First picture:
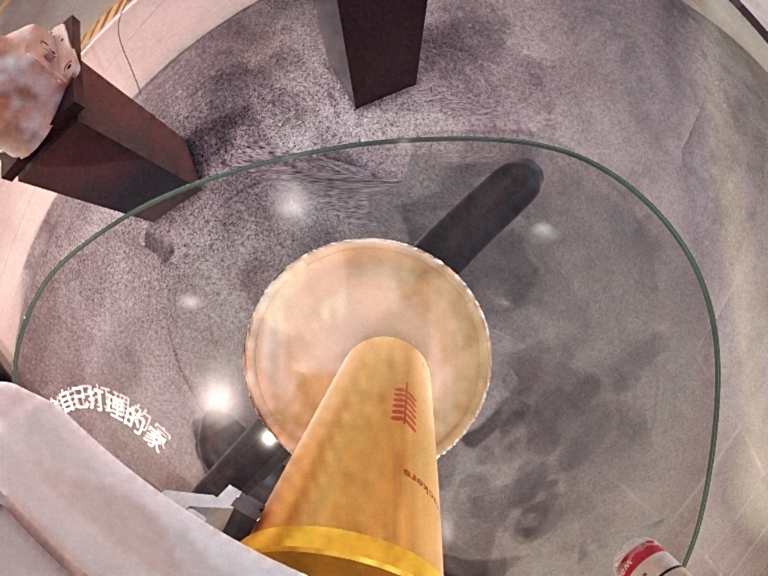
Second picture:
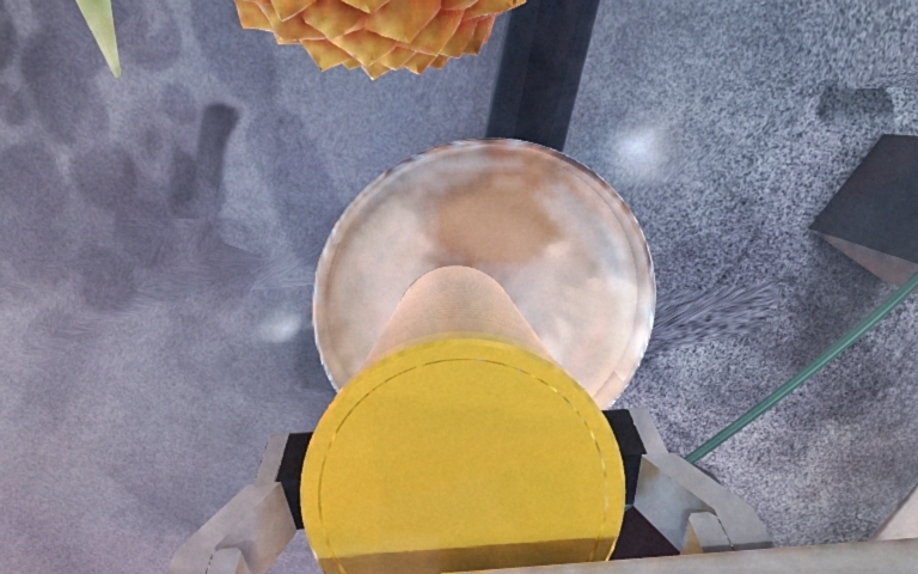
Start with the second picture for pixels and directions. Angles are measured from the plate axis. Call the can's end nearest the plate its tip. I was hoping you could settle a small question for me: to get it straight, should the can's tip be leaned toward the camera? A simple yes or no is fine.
Yes
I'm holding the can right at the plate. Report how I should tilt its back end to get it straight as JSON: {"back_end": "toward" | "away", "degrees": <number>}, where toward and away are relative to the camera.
{"back_end": "away", "degrees": 10.6}
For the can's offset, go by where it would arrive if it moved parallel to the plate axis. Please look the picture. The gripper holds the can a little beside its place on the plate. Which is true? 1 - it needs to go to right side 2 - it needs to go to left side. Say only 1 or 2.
1
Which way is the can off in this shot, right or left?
It's off to the left.
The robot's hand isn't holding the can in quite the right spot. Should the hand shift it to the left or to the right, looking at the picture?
It should shift it to the right.
